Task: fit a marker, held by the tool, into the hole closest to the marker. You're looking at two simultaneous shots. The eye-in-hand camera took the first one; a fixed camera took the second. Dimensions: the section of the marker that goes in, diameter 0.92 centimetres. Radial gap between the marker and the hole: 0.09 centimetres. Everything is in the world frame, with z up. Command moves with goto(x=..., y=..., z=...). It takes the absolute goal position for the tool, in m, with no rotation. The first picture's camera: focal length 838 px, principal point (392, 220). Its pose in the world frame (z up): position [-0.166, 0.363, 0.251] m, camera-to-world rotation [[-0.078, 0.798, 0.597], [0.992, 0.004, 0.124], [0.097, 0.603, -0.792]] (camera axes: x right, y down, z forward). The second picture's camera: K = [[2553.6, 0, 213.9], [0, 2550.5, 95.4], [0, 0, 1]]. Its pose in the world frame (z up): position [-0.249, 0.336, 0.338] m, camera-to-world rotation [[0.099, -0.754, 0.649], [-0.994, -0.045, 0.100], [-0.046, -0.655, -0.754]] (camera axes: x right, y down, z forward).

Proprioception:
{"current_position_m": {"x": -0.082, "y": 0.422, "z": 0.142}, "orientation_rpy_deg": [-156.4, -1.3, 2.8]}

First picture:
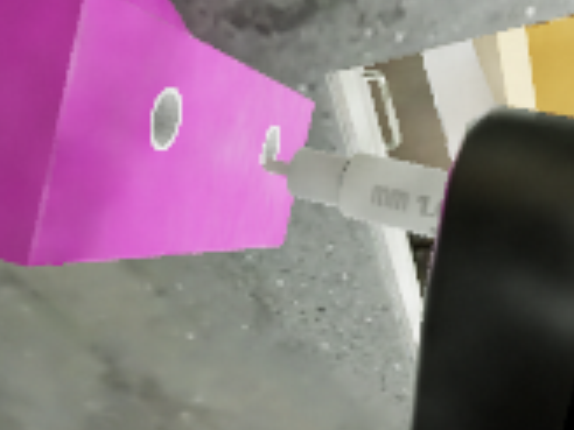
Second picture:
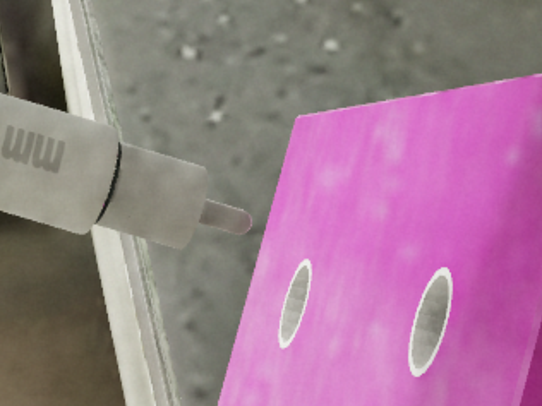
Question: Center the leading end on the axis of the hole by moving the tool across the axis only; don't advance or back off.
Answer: goto(x=-0.081, y=0.425, z=0.133)
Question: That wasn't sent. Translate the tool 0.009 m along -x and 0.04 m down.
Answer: goto(x=-0.091, y=0.422, z=0.102)
